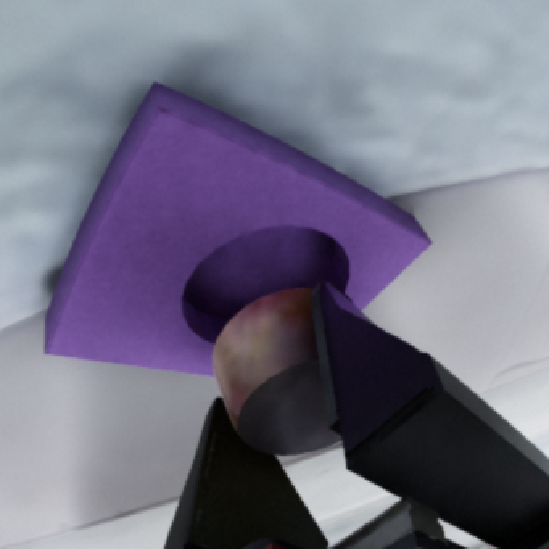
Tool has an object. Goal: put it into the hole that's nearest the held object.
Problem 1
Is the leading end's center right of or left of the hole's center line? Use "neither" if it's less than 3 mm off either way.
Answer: neither

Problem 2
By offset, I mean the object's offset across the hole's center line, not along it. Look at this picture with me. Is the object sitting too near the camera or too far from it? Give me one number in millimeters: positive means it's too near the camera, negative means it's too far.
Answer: -20.0 mm

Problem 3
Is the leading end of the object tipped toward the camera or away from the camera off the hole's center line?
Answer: away

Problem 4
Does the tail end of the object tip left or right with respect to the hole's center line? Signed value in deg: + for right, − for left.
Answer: 0
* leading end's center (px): (288, 347)
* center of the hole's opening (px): (268, 293)
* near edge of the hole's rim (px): (246, 232)
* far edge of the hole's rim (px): (285, 340)
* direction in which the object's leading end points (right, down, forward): [-0.32, -0.72, 0.61]
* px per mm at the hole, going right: 3.0
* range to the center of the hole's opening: 15.6 cm
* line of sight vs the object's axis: 47°
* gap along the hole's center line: 9.6 mm
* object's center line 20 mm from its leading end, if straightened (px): (305, 394)
